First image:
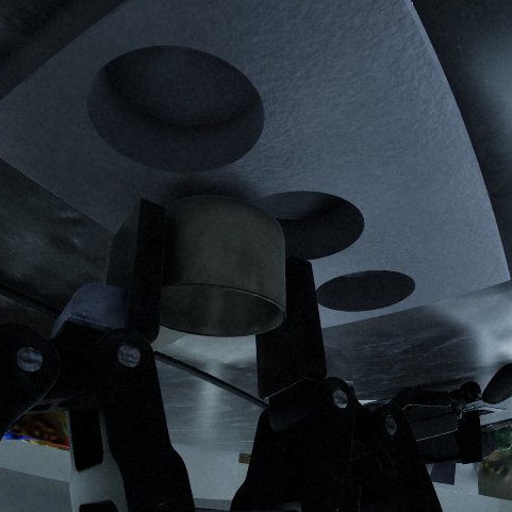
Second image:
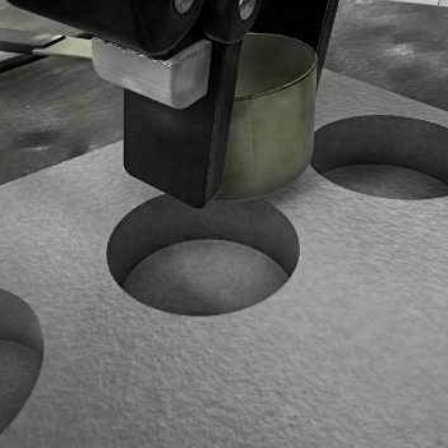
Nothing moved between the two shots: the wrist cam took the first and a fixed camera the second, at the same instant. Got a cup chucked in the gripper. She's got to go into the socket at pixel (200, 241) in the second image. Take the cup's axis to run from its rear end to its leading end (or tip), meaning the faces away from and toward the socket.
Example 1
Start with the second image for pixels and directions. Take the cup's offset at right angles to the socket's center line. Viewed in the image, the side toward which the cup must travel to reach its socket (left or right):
Left

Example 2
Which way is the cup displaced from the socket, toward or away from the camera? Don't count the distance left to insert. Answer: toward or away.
away

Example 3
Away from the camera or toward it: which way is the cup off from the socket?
away
